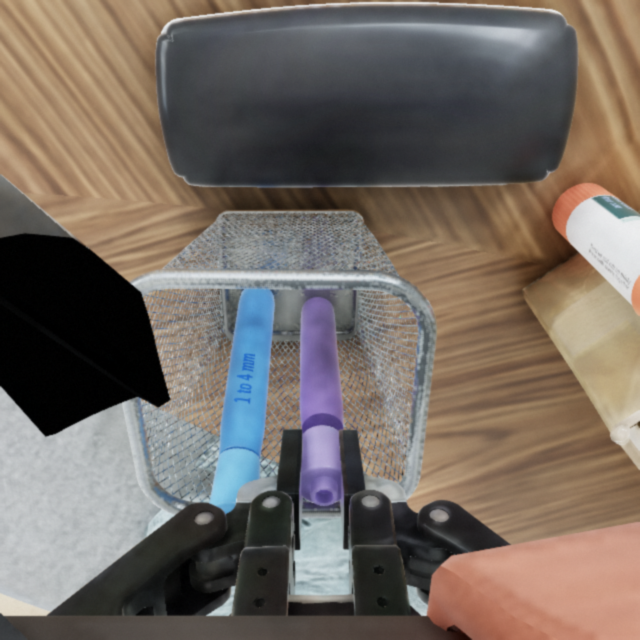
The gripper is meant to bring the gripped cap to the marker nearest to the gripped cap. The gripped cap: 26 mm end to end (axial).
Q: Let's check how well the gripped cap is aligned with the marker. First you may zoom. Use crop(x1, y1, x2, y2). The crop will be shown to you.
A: crop(250, 380, 410, 540)
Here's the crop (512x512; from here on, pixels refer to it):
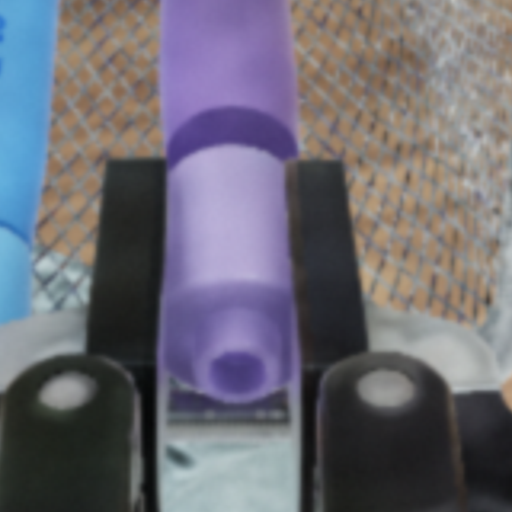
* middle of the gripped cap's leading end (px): (230, 195)
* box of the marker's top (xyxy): [164, 105, 300, 209]
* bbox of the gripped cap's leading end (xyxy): [160, 141, 300, 247]
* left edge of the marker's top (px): (164, 159)
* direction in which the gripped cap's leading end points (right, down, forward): [-0.02, -0.51, 0.86]
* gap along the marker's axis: 7 mm
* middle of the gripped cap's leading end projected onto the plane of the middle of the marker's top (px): (229, 153)

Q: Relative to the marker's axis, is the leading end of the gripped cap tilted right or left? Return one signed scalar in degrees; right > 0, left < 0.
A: -1
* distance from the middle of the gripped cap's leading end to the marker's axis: 1 mm
